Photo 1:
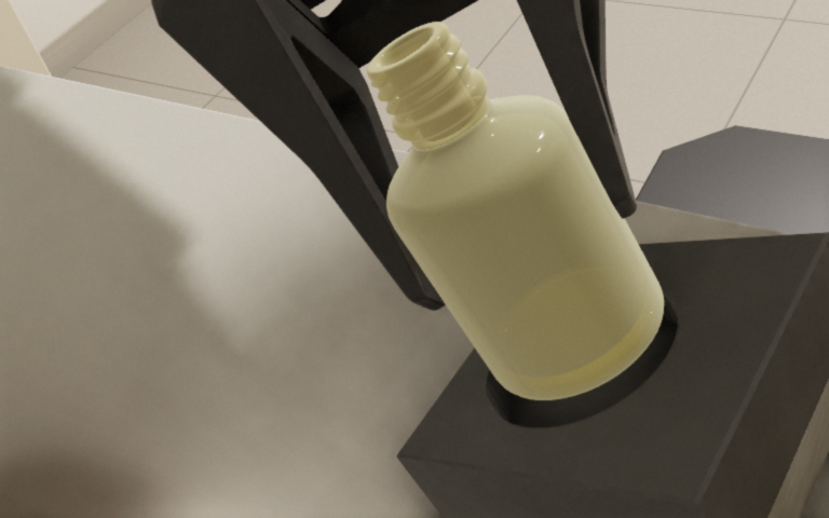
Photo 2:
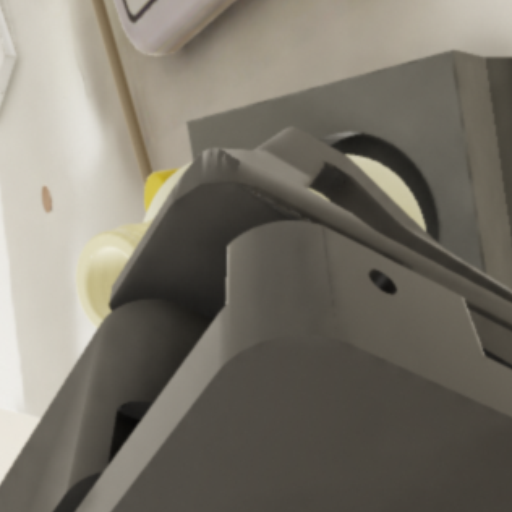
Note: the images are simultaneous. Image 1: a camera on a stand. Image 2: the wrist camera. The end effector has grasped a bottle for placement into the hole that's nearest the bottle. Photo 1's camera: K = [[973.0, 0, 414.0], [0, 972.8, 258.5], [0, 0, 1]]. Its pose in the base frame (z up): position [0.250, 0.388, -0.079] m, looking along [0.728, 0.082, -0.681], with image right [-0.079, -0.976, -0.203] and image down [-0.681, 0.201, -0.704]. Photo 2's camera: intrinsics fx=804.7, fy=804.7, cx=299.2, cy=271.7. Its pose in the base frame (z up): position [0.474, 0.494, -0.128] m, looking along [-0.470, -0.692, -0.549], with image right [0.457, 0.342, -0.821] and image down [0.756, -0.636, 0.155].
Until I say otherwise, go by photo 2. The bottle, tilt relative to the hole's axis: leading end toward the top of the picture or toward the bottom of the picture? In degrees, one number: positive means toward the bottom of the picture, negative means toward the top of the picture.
1

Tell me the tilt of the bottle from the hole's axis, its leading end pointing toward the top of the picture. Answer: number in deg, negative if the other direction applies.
-1
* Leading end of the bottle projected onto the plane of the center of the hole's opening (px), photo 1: x=581, y=339
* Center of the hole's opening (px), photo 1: x=577, y=349
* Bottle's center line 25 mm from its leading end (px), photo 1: x=526, y=248

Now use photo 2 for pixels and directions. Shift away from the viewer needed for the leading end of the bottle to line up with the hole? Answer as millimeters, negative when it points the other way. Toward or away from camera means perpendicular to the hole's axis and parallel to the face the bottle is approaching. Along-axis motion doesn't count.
0.5
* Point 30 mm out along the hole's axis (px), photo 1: x=512, y=242

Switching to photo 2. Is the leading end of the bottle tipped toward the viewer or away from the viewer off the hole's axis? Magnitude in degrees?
1 degree toward
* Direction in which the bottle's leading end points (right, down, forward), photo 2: [0.55, -0.12, 0.82]
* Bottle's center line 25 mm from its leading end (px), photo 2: x=289, y=253
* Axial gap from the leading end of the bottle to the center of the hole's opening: 1.2 mm
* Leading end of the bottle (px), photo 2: x=351, y=242
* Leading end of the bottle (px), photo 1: x=579, y=335
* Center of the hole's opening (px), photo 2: x=349, y=229
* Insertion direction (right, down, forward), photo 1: [0.50, 0.76, 0.42]

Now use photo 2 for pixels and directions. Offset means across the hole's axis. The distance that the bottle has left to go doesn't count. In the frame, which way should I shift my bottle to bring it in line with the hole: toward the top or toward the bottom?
top

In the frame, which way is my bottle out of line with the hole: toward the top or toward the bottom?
bottom
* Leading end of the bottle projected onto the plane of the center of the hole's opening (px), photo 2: x=353, y=242
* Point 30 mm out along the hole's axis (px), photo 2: x=276, y=243
